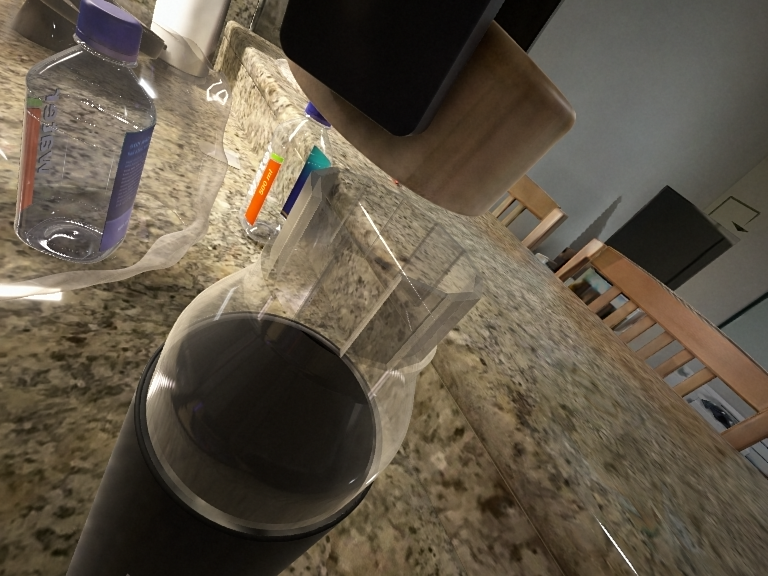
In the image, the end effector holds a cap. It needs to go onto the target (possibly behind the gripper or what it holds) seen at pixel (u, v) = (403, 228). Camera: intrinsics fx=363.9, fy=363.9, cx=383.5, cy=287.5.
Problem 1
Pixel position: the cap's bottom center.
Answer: [397, 131]

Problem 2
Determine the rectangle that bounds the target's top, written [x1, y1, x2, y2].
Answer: [310, 167, 483, 300]

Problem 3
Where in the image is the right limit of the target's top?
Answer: [484, 283]

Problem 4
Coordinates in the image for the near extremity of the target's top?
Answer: [386, 269]

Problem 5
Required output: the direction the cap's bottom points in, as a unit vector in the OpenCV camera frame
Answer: [-0.58, 0.61, 0.54]

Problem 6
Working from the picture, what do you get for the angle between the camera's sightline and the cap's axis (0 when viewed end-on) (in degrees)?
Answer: 76

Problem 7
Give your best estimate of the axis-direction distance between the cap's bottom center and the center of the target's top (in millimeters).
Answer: 14

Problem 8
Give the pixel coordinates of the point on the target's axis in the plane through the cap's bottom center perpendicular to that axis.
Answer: [443, 171]

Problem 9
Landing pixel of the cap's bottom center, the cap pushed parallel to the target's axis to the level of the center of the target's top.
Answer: [362, 188]

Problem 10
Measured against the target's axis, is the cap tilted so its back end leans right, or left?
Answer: right

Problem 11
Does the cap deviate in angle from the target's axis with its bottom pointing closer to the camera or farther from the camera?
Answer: farther

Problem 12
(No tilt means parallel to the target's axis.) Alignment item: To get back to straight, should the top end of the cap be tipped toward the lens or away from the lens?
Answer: The top end should be tipped 6° away from the lens.

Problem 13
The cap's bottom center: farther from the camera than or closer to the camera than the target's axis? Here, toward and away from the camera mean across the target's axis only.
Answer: farther

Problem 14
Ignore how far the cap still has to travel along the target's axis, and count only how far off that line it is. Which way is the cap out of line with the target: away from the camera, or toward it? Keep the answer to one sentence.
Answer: It is out of line away from the camera.

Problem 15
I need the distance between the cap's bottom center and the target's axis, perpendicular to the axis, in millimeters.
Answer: 14
